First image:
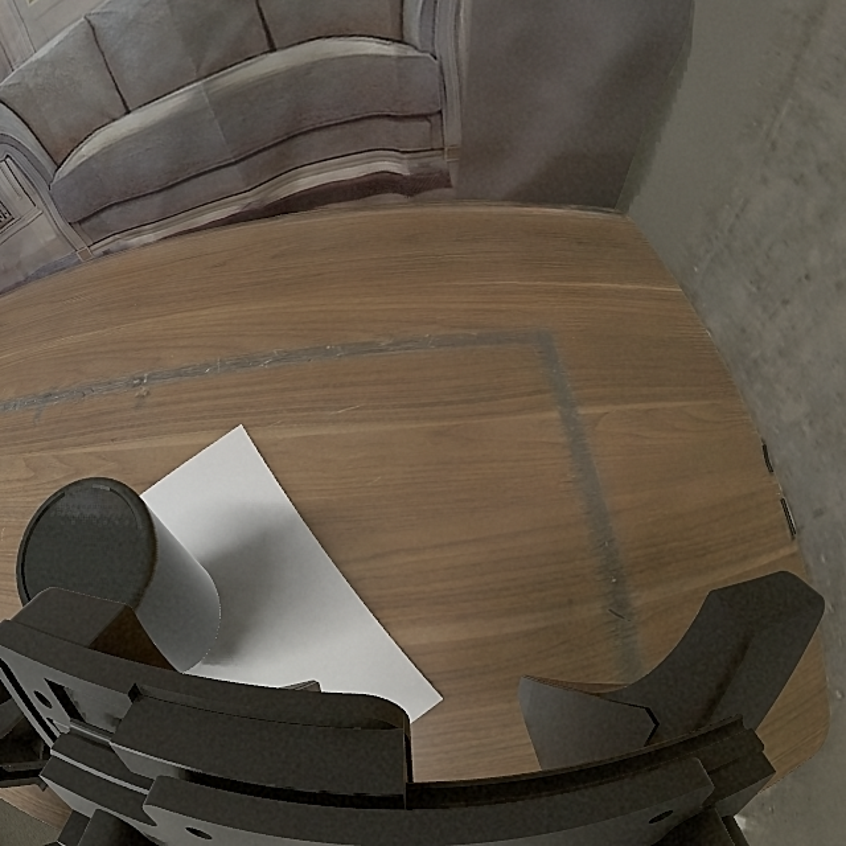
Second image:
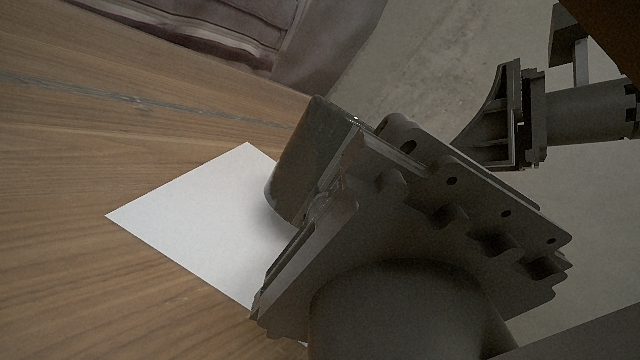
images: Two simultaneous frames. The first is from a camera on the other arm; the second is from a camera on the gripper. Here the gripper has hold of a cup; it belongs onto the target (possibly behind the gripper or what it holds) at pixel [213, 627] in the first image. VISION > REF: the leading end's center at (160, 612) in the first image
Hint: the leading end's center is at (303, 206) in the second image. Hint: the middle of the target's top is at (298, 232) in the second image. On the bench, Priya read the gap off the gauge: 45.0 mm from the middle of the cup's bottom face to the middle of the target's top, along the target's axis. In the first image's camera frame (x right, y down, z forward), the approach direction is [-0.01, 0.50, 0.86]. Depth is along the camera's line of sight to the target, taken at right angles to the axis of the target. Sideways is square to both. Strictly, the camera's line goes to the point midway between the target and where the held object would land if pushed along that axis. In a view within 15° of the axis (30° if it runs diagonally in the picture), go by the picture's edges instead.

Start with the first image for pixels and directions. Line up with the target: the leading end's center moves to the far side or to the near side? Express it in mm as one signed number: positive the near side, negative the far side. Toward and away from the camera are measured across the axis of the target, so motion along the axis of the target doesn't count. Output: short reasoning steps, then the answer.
The first image: leading end at (160, 612), target at (213, 627)
The second image: leading end at (303, 206), target at (298, 232)
Let g be the gap along the axis, d the offset away from the first image's camera, and s the offset downward in the first image
s ≈ -2.5 mm
In the first image it looks 38.2 mm out along the axis: 0.45 g + 0.89 d + 0.01 s = 38.2
In the second image it looks 23.8 mm out along the axis: 0.76 g - 0.55 d - 0.35 s = 23.8
Solving: g = 44.8 mm, d = 20.3 mm
Final answer: 20.3
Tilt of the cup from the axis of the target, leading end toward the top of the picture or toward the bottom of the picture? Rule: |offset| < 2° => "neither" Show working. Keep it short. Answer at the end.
Leading end at (160, 612)
50 mm back along its center line: (125, 589)
If it were straight, that would be at (117, 600)
The difference has a component of 13.5 px toward the top of the picture
At about 1.64 px/mm, that's 13.5 / 1.64 = 8.2 mm
Its back end leans asin(8.2 / 50) = 9° that way, so its leading end points toward the bottom of the picture
Final answer: down
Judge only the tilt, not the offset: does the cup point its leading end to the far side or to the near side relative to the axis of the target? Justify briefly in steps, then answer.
Leading end at (160, 612)
50 mm back along its center line: (125, 589)
If it were straight, that would be at (117, 600)
The difference has a component of 5.4 px to the near side
At about 1.27 px/mm, that's 5.4 / 1.27 = 4.3 mm
Its back end leans asin(4.3 / 50) = 5° that way, so its leading end points to the far side
Final answer: far side
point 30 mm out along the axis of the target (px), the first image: (194, 623)
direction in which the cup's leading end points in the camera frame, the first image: [-0.10, 0.63, 0.77]
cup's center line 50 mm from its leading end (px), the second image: (327, 167)
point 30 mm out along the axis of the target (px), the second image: (310, 216)
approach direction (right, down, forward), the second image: [-0.53, 0.71, 0.46]
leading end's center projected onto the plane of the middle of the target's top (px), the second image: (283, 232)
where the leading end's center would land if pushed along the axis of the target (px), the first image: (191, 619)
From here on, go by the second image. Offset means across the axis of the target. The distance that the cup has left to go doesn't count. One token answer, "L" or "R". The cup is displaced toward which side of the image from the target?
L
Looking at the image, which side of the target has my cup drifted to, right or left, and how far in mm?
Left, 13.5 mm
